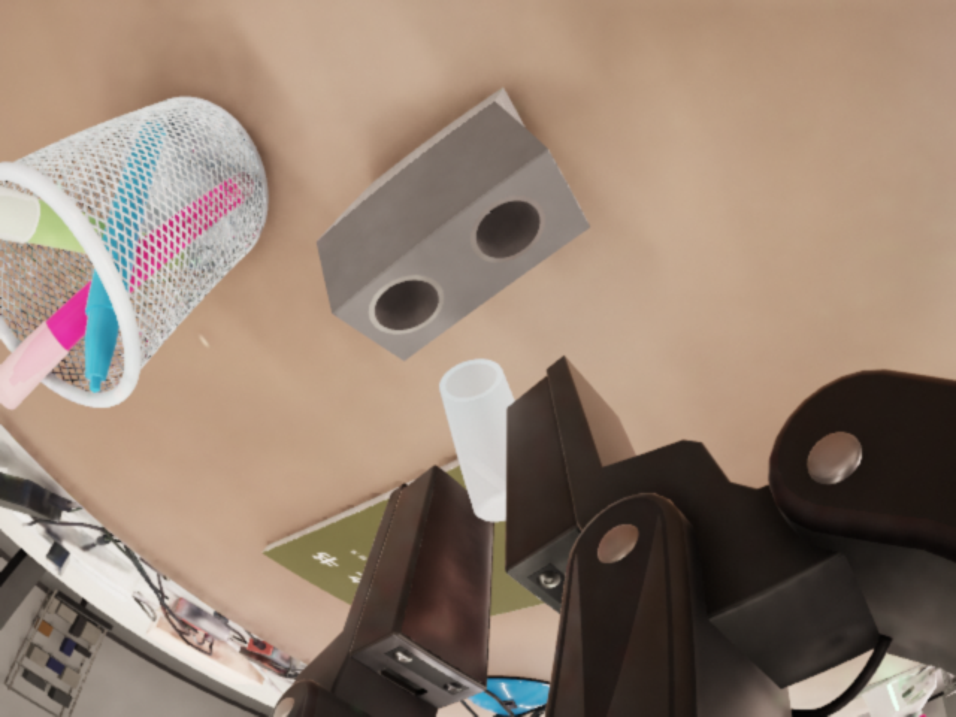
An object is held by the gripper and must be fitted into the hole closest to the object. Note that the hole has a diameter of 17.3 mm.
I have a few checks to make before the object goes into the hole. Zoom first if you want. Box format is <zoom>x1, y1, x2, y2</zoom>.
<zoom>320, 200, 610, 490</zoom>
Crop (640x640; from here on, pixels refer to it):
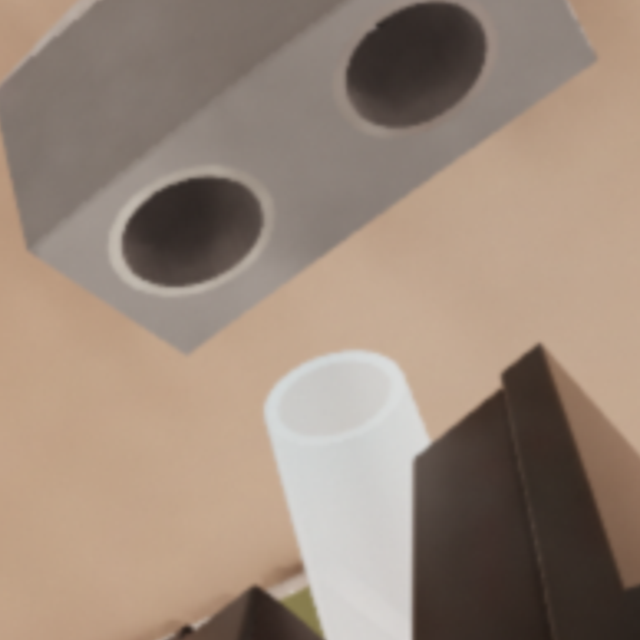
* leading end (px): (335,400)
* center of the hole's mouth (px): (192,234)
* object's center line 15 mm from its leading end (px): (373,516)
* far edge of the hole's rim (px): (213,279)
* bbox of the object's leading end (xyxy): [264, 350, 404, 445]
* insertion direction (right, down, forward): [-0.36, -0.73, 0.58]
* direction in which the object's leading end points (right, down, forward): [-0.26, -0.73, 0.63]
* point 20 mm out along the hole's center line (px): (243,359)
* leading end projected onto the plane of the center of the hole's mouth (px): (259,234)
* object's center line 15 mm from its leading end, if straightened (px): (388,515)
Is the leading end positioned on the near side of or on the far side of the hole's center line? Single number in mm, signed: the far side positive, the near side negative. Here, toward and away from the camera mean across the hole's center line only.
4.5
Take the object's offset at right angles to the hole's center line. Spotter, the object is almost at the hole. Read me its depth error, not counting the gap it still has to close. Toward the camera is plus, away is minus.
-4.5 mm
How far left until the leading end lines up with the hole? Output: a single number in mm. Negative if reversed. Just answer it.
7.2
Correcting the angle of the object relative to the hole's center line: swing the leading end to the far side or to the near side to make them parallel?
near side
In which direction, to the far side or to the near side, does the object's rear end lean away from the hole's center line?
near side
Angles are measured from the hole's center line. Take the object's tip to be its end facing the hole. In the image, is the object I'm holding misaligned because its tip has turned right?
Yes
